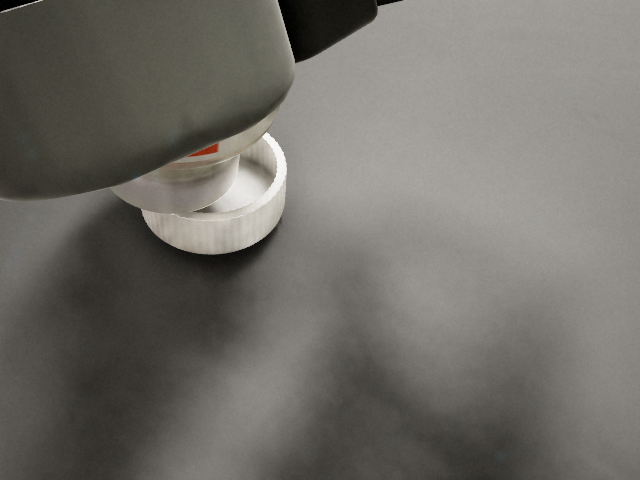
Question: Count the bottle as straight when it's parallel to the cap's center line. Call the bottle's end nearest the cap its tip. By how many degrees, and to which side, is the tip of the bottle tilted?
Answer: 5° to the left
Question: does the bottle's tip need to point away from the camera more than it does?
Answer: no
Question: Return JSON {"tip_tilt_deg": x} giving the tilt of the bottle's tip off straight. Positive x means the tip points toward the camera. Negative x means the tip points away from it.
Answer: {"tip_tilt_deg": -5}
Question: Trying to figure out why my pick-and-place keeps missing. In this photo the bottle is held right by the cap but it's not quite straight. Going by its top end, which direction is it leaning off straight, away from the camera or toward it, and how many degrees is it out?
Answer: Toward the camera, 5°
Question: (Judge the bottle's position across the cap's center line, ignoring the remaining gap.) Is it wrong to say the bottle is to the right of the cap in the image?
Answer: Yes
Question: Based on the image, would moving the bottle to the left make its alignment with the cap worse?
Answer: Yes
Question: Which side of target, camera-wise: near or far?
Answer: Near.
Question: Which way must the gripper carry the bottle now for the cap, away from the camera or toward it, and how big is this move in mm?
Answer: Away from the camera, 0.7 mm.
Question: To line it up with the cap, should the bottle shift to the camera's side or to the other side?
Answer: the other side
